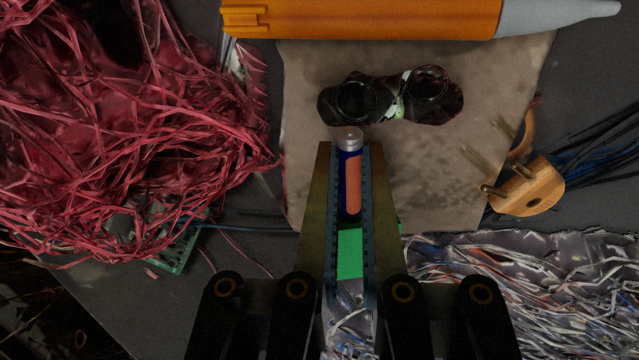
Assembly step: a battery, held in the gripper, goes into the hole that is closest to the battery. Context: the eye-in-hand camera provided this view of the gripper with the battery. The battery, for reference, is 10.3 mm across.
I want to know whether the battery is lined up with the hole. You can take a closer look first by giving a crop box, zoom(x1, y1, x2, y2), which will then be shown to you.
zoom(280, 140, 390, 250)
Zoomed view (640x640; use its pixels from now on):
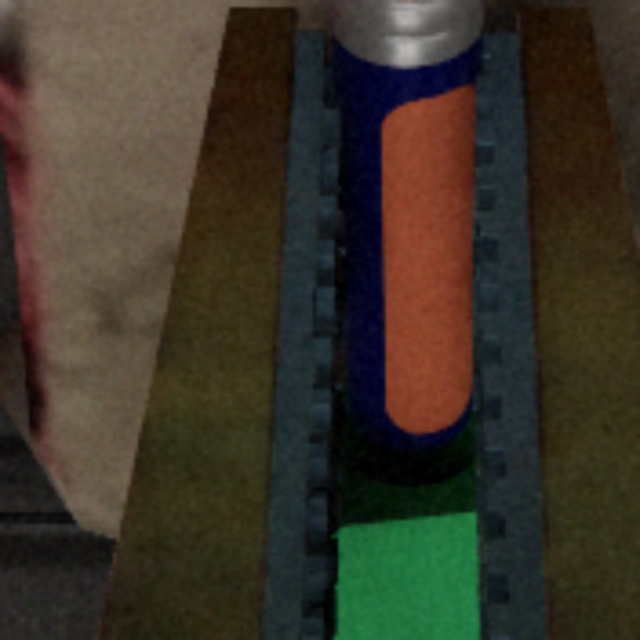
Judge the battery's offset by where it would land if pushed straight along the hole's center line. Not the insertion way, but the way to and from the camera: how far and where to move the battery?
2 mm closer to the camera
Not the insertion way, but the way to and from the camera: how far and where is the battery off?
2 mm too far from the camera
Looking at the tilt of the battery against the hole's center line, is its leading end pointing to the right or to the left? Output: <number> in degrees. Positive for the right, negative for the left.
1
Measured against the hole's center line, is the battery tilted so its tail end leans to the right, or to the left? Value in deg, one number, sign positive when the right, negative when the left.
-1
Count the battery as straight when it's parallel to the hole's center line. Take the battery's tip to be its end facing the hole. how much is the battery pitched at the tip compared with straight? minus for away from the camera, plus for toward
-9°
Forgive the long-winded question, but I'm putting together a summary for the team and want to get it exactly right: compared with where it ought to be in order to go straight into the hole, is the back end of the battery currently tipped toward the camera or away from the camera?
Toward
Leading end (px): (410, 406)
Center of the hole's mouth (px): (408, 439)
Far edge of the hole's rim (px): (409, 395)
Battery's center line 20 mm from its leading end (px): (408, 220)
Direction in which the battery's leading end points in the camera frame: [0.06, 0.73, 0.68]
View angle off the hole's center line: 51 deg
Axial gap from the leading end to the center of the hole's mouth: 2 mm
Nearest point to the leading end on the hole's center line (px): (408, 422)
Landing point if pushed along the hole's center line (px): (409, 423)
